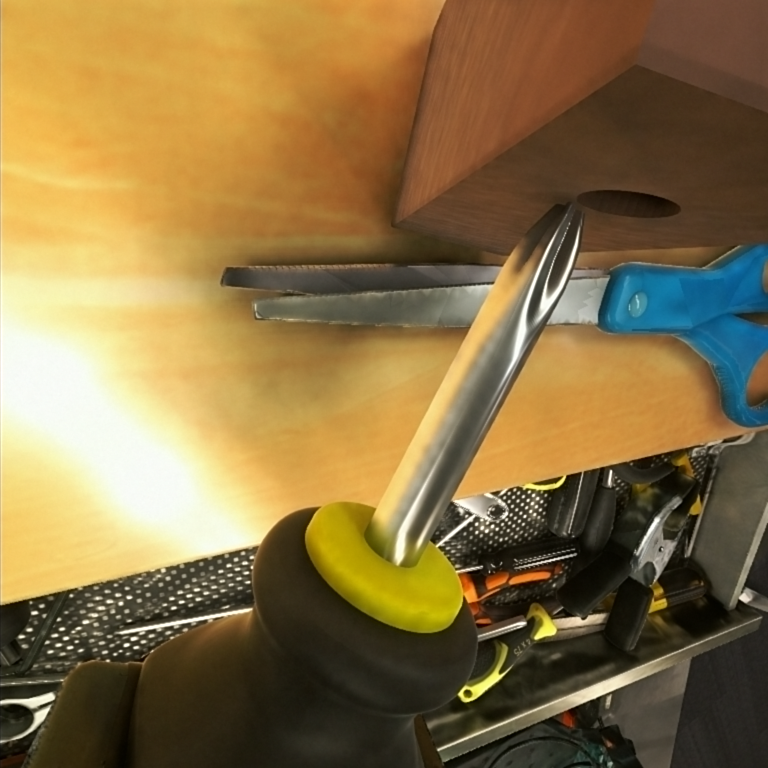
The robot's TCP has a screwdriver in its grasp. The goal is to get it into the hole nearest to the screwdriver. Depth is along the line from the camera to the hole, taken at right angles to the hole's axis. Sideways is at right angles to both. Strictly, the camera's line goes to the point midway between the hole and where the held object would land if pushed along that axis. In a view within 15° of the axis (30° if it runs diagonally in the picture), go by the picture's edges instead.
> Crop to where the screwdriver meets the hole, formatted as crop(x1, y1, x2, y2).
crop(380, 100, 760, 480)
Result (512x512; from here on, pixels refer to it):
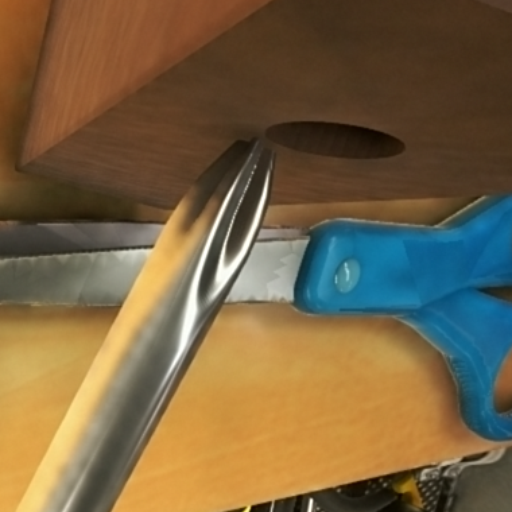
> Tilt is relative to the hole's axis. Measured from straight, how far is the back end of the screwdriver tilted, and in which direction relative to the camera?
13°, toward the camera
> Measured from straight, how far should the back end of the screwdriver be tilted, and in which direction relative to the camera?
13°, away from the camera
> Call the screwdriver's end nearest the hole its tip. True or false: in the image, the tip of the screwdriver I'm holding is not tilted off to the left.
True
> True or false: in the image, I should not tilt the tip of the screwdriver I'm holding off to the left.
False
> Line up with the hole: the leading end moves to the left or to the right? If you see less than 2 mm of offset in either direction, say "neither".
Right
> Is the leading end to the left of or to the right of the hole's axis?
Left
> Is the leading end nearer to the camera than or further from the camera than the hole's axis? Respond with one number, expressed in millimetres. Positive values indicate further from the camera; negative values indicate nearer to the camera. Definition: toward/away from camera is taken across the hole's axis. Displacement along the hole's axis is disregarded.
+2.0
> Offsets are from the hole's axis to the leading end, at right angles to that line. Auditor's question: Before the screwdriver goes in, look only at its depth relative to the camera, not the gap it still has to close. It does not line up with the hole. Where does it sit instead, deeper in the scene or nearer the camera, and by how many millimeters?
Deeper in the scene, 2.0 mm
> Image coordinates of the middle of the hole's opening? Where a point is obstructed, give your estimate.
[330, 141]
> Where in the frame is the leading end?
[256, 147]
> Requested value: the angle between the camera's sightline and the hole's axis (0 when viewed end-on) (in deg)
76
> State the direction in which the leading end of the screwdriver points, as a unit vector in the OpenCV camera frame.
[0.45, -0.89, -0.10]
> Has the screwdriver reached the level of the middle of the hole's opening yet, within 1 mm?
Yes
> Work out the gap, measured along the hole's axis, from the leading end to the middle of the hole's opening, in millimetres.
0.5
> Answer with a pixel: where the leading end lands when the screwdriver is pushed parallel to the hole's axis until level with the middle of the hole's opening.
[258, 139]
